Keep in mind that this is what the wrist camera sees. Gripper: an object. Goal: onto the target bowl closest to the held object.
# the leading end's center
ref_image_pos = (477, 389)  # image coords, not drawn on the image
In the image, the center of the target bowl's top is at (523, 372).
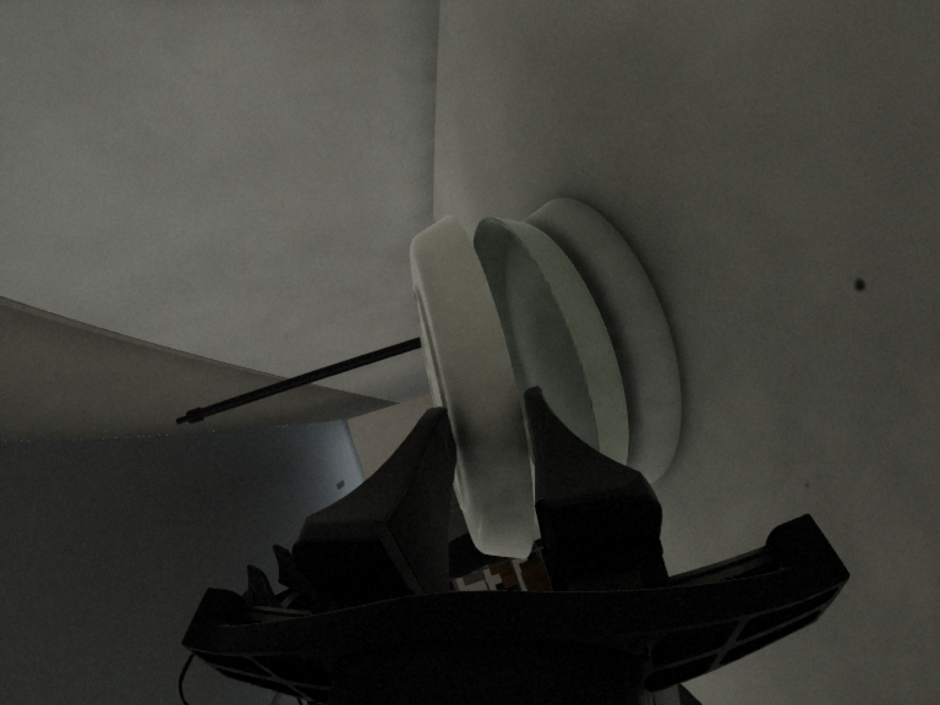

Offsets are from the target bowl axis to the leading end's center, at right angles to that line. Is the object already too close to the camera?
Yes

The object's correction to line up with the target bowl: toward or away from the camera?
Away

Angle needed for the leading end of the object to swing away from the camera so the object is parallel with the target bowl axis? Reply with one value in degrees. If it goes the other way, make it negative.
-1

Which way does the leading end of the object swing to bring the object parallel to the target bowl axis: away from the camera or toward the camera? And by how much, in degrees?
Toward, 1°

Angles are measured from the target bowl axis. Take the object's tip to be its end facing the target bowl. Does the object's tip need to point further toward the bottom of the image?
No

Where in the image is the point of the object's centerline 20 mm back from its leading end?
(441, 396)

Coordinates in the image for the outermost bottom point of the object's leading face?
(512, 547)

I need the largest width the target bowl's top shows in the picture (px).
317 px

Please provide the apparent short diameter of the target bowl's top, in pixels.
83 px

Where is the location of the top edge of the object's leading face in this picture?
(442, 231)

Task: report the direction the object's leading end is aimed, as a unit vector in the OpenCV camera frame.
[0.97, -0.20, 0.14]

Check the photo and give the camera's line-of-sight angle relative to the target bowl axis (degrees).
77°

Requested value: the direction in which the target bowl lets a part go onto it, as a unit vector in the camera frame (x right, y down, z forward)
[0.95, -0.30, 0.13]

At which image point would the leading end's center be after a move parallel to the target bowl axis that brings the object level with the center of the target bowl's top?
(531, 371)
